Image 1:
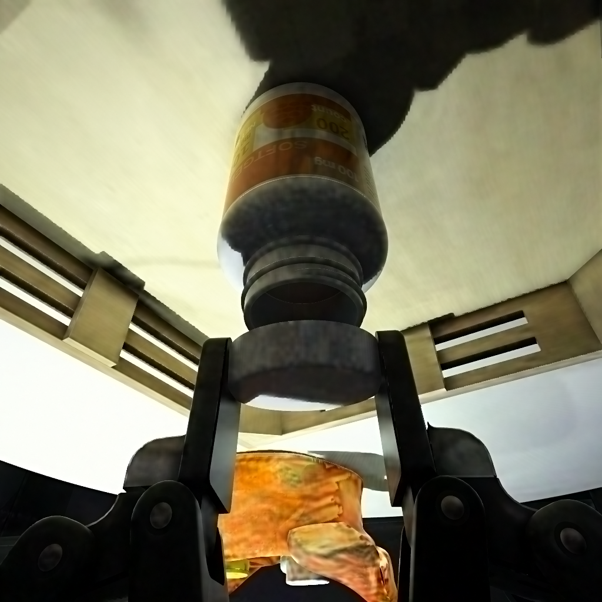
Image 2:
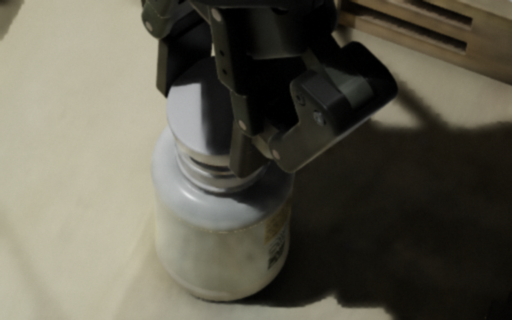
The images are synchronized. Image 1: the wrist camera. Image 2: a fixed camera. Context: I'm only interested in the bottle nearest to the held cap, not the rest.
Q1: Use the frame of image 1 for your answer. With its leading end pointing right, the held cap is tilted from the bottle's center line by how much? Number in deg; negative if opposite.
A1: -1.1
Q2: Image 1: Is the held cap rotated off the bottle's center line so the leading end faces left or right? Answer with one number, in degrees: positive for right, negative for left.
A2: -1.1
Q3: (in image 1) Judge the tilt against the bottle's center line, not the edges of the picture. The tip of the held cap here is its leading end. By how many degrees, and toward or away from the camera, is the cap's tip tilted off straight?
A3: 11.9 degrees, toward the camera.
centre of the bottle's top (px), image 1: (303, 319)
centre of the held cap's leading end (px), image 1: (304, 352)
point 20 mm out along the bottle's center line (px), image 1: (304, 380)
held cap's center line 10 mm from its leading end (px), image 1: (305, 388)
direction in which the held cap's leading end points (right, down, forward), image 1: [-0.03, -0.88, 0.48]
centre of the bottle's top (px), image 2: (223, 131)
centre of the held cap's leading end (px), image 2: (223, 115)
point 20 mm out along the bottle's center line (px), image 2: (223, 104)
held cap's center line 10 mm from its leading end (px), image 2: (219, 105)
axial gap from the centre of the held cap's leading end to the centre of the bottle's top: 0.0116 m
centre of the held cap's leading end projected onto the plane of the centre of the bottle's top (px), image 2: (223, 130)
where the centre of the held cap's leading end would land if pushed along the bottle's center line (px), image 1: (303, 319)
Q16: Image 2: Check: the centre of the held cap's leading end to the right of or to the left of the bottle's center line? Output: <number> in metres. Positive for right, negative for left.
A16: 0.0002
